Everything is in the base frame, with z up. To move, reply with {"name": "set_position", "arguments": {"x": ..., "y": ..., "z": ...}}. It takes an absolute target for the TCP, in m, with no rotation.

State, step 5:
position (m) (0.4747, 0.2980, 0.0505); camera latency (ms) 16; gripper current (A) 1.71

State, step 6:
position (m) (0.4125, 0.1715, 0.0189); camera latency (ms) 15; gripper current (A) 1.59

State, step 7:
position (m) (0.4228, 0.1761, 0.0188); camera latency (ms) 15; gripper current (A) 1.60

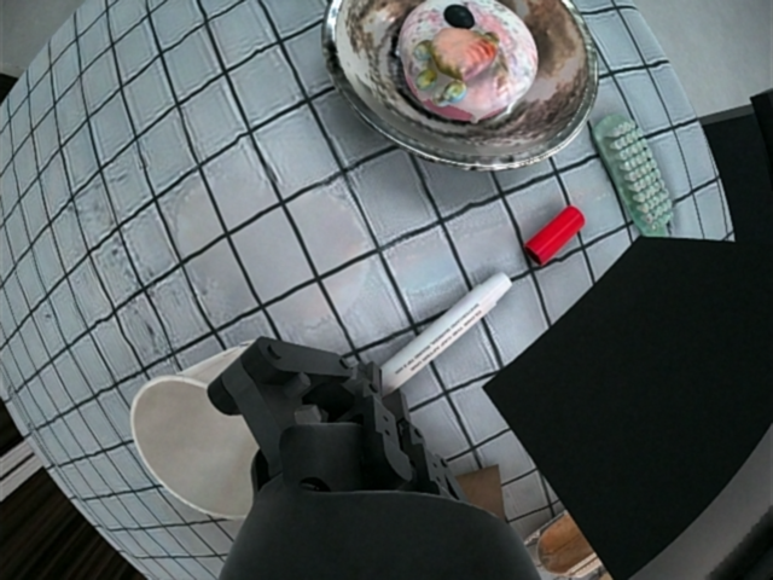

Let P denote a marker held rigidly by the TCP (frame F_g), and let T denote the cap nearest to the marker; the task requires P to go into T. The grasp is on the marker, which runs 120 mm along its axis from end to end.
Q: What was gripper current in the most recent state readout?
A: 1.60 A
